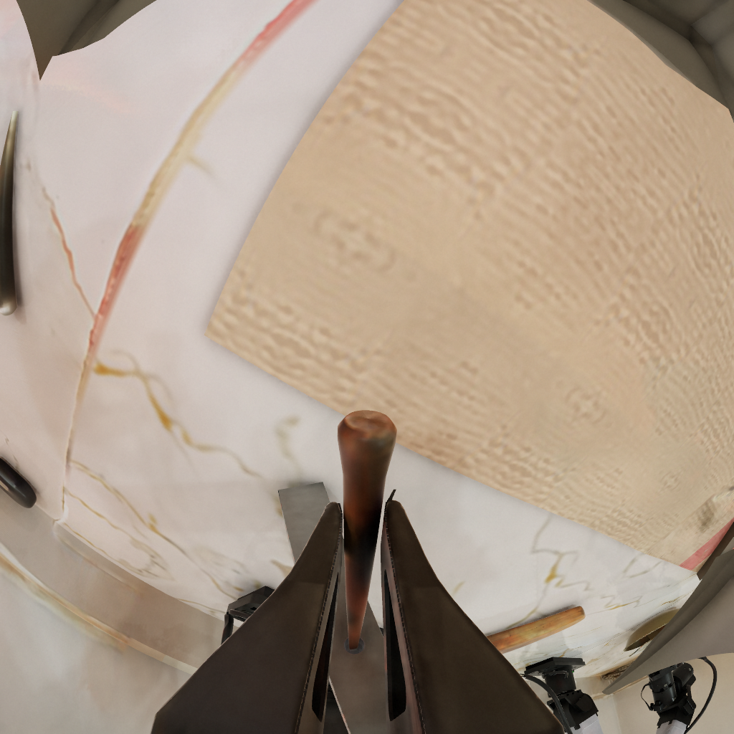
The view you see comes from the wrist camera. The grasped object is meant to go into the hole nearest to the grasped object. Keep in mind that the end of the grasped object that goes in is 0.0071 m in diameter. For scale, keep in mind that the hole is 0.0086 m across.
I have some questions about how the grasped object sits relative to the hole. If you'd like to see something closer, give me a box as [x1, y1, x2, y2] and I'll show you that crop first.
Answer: [310, 600, 410, 700]
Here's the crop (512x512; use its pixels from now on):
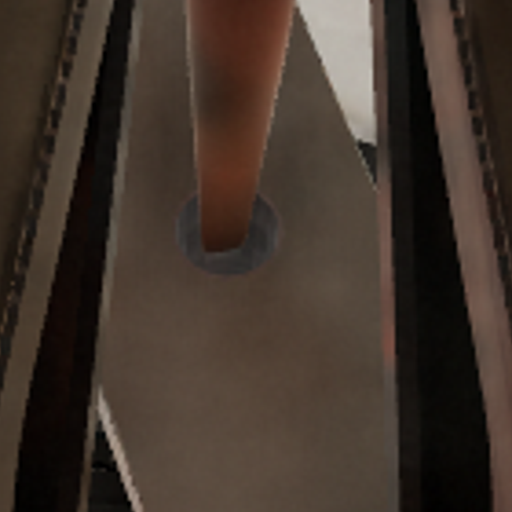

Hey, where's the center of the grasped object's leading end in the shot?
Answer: (223, 248)

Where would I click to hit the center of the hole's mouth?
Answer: (227, 230)

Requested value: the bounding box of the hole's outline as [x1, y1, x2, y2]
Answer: [175, 186, 279, 275]

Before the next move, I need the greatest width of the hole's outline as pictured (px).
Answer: 103 px

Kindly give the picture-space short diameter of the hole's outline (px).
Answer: 89 px

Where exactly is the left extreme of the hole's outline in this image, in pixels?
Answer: (175, 227)

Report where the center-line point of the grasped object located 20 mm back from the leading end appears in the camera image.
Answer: (232, 136)

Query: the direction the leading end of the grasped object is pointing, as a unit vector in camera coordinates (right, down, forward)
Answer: [-0.06, 0.95, 0.30]

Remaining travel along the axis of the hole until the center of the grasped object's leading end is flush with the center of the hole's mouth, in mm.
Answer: 1 mm

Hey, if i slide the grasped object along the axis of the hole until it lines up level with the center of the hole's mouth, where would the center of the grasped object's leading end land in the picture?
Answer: (223, 253)

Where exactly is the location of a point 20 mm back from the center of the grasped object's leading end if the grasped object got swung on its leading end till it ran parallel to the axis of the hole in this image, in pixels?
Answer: (227, 181)

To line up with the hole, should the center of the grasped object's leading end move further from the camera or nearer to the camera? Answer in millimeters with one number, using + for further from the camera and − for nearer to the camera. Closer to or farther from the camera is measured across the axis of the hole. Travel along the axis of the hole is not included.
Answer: +2

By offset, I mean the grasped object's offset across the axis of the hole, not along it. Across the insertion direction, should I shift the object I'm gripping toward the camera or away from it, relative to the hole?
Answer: I should shift it away from the camera.

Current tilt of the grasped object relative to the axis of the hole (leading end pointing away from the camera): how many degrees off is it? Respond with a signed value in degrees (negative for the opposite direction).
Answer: -12

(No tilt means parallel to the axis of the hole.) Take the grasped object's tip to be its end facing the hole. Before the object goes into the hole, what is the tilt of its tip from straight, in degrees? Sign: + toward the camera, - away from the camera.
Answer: +12°
